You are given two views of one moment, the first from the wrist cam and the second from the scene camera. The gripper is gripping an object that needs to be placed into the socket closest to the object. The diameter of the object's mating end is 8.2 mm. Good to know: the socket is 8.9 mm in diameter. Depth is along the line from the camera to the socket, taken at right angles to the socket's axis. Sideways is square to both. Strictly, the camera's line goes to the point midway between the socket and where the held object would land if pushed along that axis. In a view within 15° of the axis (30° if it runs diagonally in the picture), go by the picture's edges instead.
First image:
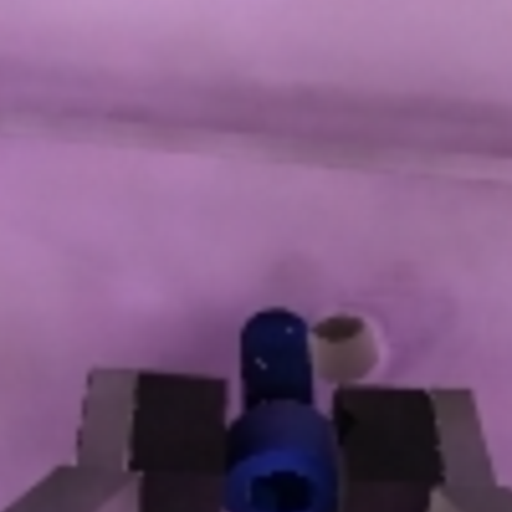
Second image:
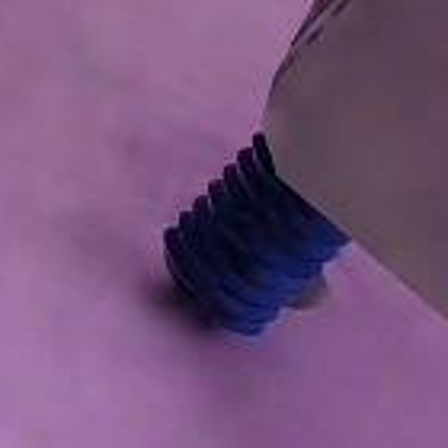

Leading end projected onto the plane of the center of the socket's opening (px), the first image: (274, 328)
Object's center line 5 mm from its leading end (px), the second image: (267, 226)

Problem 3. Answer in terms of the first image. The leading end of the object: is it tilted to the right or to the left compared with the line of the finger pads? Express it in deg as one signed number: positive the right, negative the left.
0

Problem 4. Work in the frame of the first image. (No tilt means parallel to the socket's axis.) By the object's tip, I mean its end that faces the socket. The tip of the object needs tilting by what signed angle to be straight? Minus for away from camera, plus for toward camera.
-16°

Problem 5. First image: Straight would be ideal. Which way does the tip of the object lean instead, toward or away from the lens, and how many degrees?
Toward the lens, 16°

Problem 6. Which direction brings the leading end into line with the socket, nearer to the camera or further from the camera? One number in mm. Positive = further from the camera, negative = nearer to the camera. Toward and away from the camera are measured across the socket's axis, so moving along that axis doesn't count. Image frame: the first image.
3.6

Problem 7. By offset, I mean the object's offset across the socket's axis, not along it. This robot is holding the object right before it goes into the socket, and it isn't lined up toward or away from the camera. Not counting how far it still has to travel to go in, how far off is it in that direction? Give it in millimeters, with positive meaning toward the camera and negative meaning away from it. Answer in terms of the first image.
+3.6 mm
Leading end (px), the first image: (274, 332)
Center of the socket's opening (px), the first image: (342, 349)
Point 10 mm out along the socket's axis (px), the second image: (332, 124)
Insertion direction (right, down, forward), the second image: [-0.34, 0.74, 0.58]
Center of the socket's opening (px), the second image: (259, 261)
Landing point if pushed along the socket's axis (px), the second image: (201, 303)
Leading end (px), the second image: (210, 284)
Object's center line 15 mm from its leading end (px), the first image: (277, 415)

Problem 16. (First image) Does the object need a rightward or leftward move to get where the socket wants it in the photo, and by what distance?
Rightward, 8.0 mm

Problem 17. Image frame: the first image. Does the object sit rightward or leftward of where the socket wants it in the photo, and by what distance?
Leftward, 8.0 mm
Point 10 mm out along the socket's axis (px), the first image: (347, 383)
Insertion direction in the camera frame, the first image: [0.03, -0.15, 0.99]
